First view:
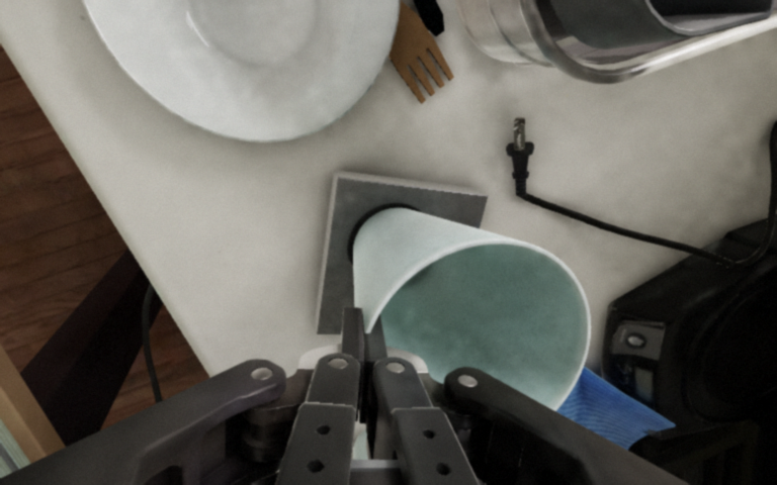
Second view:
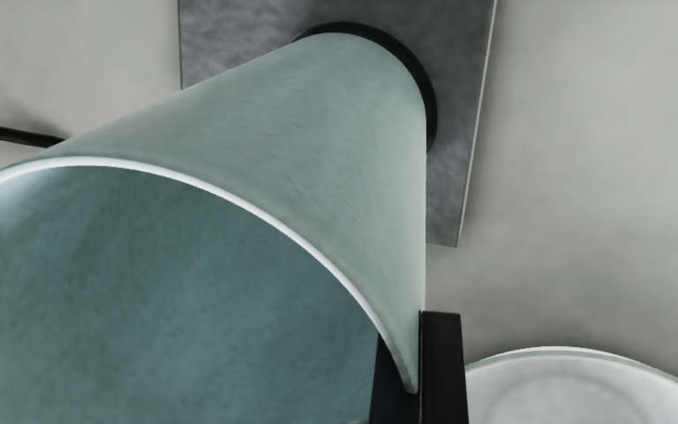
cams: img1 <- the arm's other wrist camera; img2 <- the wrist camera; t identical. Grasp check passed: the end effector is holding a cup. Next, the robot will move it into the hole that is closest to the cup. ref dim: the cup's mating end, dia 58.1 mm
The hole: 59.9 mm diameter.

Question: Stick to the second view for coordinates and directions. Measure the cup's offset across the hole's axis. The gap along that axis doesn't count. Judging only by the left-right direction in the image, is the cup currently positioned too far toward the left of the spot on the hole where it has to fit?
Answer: Yes
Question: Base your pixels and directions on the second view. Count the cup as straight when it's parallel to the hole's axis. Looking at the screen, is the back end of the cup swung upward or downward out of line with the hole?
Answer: downward
